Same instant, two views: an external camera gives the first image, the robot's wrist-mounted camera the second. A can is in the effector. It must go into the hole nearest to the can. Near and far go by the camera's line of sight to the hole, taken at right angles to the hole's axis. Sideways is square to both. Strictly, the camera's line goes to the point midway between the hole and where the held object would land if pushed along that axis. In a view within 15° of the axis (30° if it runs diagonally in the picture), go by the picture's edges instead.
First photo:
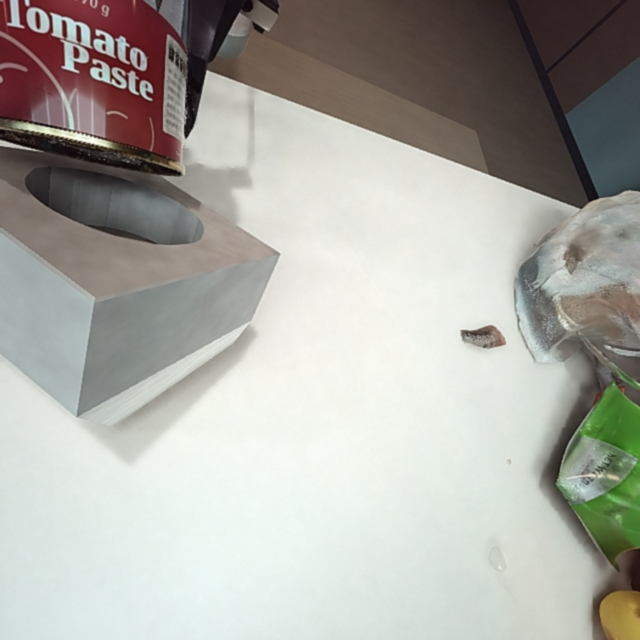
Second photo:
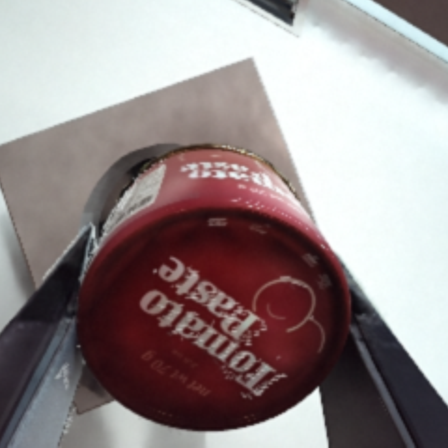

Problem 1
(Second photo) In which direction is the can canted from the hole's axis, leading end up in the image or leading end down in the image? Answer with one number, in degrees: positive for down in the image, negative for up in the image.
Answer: -22
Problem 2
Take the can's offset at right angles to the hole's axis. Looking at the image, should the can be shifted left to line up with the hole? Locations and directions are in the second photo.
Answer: Yes
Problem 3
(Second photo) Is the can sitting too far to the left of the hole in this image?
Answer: No
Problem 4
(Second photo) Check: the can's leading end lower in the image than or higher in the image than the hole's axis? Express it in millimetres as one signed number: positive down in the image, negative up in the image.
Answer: 0
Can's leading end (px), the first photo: x=94, y=156
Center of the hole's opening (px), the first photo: x=126, y=204
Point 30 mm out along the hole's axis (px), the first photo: x=141, y=118
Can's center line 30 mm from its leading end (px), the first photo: x=91, y=48
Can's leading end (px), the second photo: x=208, y=237
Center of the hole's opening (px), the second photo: x=171, y=233
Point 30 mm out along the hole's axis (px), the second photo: x=161, y=240
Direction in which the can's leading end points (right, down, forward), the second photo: [-0.05, -0.30, 0.95]
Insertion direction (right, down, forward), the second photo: [-0.04, 0.08, 1.00]
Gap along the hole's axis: 14 mm
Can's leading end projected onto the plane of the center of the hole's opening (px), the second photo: x=207, y=234
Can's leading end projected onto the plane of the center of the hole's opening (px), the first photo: x=88, y=197
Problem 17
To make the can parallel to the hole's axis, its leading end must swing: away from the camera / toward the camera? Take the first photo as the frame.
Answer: Away
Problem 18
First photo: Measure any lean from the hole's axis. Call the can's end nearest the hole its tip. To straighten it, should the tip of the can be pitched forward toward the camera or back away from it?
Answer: The tip should be pitched back away from the camera.
